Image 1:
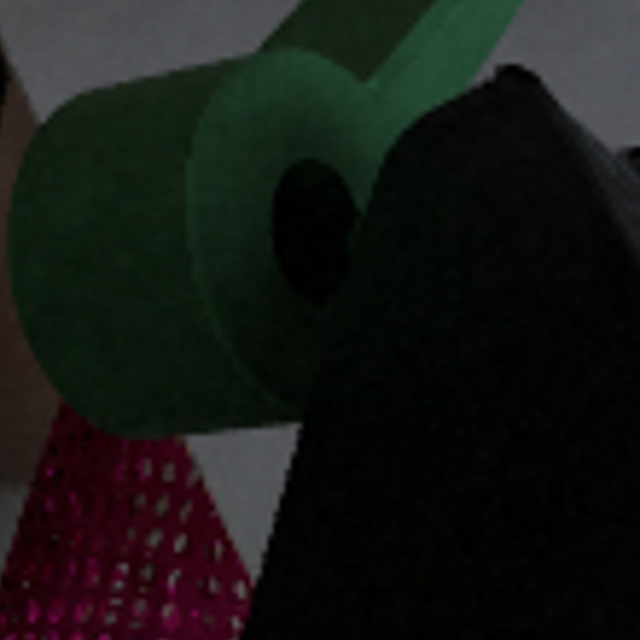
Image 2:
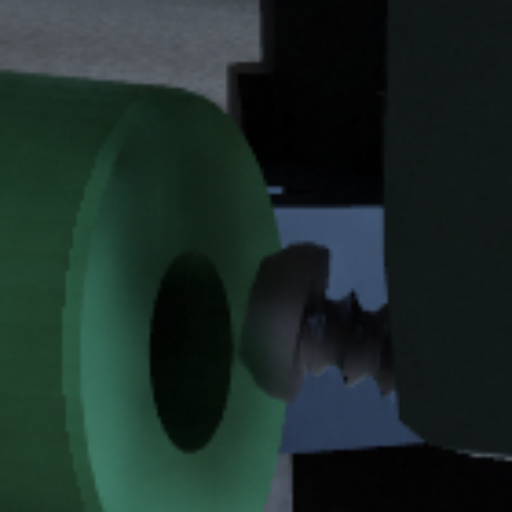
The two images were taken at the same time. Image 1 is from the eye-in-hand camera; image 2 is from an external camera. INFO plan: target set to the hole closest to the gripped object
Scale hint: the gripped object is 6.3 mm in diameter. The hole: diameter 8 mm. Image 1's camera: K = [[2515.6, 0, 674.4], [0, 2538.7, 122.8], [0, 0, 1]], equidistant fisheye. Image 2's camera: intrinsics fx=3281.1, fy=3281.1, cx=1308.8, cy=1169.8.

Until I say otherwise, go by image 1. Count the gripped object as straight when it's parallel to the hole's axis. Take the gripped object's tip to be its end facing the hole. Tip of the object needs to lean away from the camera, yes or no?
No

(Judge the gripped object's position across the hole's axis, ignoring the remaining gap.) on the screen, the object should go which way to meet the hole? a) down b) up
b

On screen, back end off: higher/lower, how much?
Higher, 17.7°

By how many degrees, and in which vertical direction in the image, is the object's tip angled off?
17.7° down
